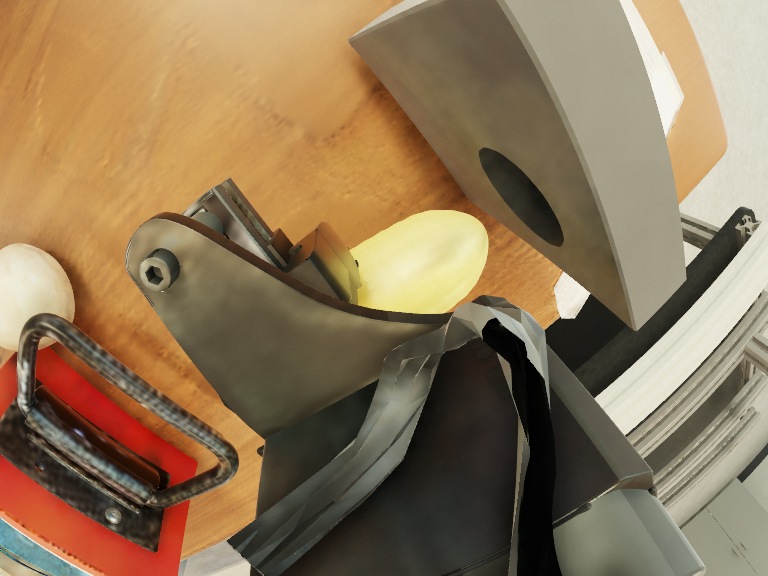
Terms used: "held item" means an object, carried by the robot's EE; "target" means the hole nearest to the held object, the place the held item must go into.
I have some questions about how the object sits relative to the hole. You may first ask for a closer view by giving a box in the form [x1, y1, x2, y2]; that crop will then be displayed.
[320, 100, 630, 410]
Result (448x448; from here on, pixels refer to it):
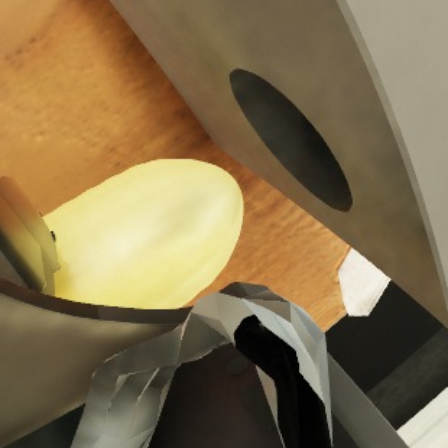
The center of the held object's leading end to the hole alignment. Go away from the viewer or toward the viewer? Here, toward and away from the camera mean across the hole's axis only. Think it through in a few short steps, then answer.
Leading end at x=236, y=182, hole at x=289, y=141
Gap along the axis ≈ 9.1 mm
Pushed straight in, it lands at x=271, y=152
Its miss has a component of 20.7 px away from the viewer
Scale that way ≈ 1.39 px/mm
Offset = 20.7 / 1.39 = 14.9 mm
Answer: toward
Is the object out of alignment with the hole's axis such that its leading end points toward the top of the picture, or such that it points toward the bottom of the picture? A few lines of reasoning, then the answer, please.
Leading end at x=236, y=182
30 mm back along its center line: x=106, y=269
If it were straight, that would be at x=115, y=283
The difference has a component of 17.0 px toward the top of the picture
At about 5.21 px/mm, that's 17.0 / 5.21 = 3.3 mm
Its tail end leans asin(3.3 / 30) = 6° that way, so its leading end points toward the bottom of the picture
Answer: down
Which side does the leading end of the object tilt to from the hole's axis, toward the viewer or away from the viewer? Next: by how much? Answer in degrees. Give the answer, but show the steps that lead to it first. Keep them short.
If it were straight, the object would be seen about 81° from end-on
It's seen about 84° from end-on
Its tail end leans 84 - 81 = 3° away from the viewer, so its leading end points toward the viewer
Answer: 3° toward
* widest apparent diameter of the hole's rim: 182 px
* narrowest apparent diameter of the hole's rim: 49 px
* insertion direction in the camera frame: [0.76, -0.64, -0.15]
